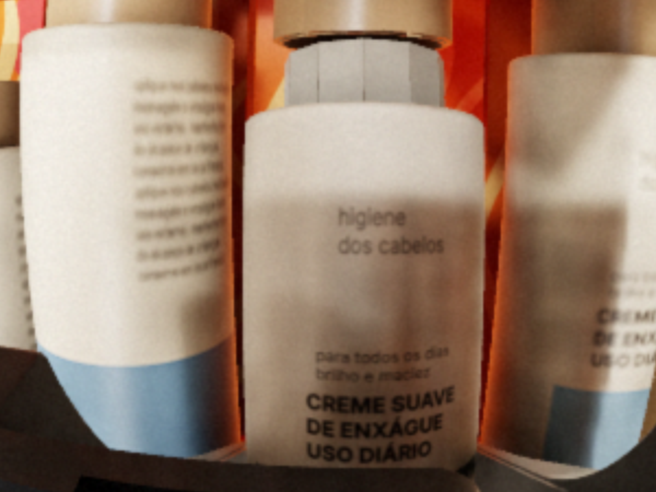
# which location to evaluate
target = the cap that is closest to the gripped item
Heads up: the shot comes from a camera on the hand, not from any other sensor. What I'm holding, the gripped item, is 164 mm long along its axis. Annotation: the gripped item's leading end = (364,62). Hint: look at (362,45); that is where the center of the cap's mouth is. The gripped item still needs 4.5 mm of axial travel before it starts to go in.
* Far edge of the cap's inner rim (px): (362,53)
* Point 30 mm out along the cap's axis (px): (361,162)

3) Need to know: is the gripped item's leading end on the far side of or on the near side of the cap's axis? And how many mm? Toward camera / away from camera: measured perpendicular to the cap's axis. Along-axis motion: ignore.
Unclear from this view: probably between 14.0 mm to the near side and 6.0 mm to the far side. I'd look again from closer, or from another side.

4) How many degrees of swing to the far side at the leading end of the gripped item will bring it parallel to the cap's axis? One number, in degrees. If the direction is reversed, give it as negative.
-10

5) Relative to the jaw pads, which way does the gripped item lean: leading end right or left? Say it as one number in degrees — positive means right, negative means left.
0

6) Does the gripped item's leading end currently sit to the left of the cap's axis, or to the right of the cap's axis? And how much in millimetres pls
Right, 0.5 mm

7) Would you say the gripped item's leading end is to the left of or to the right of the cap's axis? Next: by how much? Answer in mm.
Right, 0.5 mm

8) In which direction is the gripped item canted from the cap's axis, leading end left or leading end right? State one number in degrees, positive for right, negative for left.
0
